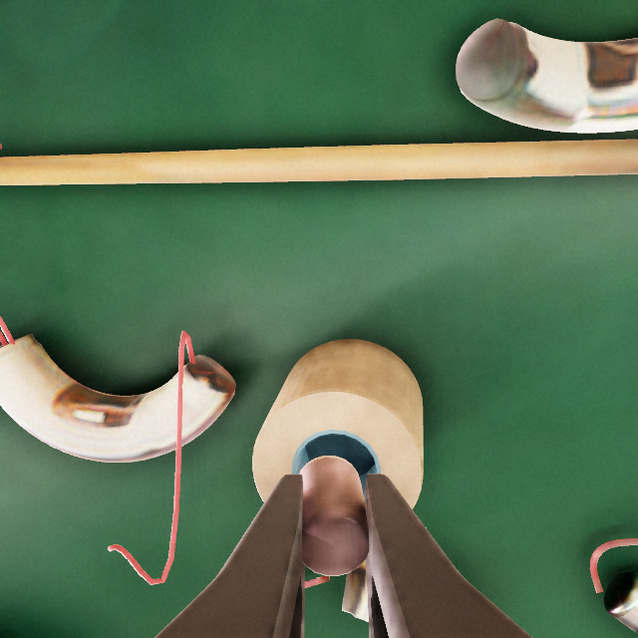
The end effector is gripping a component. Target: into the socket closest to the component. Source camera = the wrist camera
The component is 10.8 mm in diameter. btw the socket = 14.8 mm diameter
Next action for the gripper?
Tilt the component's rear end 9.1° left, pivoting on its leading end. Move the component 3.0 mm farther from the camera. Then guide it straight in.
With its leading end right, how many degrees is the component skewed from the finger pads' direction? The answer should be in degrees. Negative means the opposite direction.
-1.9
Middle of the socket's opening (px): (336, 471)
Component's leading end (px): (328, 482)
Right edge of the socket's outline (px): (375, 481)
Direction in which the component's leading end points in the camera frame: [-0.03, -0.27, 0.96]
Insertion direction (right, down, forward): [0.13, -0.26, 0.96]
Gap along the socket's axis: 10.5 mm
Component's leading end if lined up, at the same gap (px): (329, 499)
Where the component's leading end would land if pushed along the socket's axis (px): (335, 455)
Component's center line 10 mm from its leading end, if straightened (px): (320, 512)
